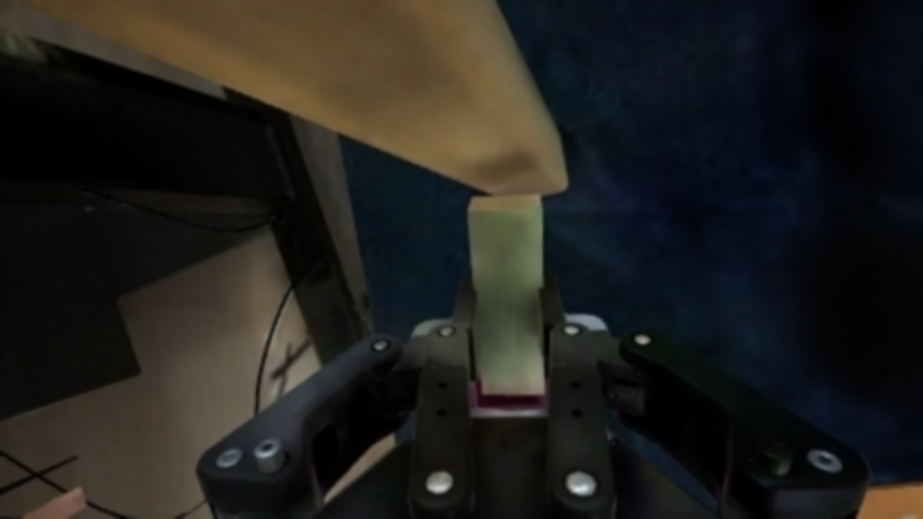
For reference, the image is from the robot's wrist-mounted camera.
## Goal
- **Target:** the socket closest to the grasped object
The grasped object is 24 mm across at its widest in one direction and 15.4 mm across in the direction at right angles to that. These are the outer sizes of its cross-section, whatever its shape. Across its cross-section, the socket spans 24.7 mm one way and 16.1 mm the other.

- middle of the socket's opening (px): (507, 392)
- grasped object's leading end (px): (513, 382)
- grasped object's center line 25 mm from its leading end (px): (511, 329)
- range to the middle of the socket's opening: 20.3 cm
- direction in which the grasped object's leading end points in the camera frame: [0.08, 0.91, 0.41]
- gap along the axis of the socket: 2 mm
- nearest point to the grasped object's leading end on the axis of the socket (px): (506, 387)
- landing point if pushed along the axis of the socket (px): (513, 387)
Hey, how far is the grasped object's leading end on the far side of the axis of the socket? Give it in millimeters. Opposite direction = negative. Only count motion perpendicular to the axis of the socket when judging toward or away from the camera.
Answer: 3
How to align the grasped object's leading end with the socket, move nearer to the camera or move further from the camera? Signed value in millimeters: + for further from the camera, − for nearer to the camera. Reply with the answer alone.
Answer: -3
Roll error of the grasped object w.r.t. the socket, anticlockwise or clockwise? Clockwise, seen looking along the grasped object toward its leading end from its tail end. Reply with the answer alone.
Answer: clockwise
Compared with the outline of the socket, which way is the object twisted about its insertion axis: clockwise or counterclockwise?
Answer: It's twisted clockwise.
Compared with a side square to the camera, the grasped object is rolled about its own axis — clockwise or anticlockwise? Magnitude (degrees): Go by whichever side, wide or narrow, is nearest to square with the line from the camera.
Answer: 3 degrees clockwise
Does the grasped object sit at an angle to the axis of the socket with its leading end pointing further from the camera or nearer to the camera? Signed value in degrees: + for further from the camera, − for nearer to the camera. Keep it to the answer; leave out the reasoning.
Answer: 0
